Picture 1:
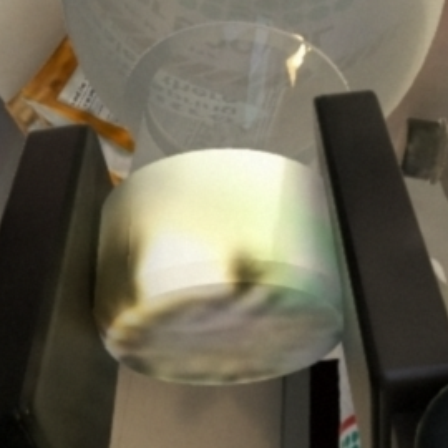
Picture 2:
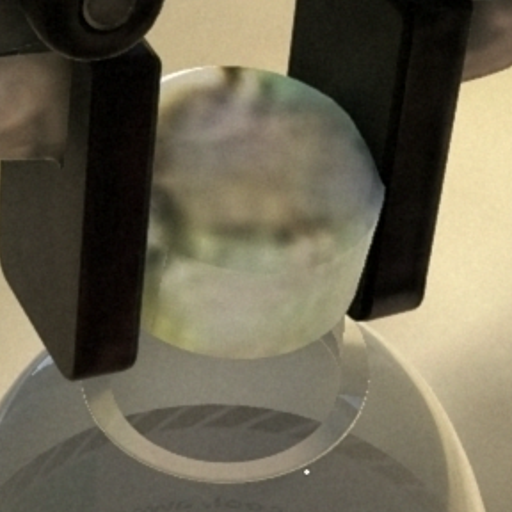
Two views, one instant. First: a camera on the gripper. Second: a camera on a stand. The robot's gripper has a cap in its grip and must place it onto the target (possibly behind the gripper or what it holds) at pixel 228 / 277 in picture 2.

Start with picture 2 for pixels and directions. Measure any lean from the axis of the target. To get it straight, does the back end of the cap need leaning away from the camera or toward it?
Away from the camera
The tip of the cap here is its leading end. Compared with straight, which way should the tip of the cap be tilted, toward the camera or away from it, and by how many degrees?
Toward the camera, 2°
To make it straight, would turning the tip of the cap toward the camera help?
Yes
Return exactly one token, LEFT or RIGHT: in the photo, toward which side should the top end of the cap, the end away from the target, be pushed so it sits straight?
LEFT
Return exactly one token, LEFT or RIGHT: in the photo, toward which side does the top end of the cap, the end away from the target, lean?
RIGHT
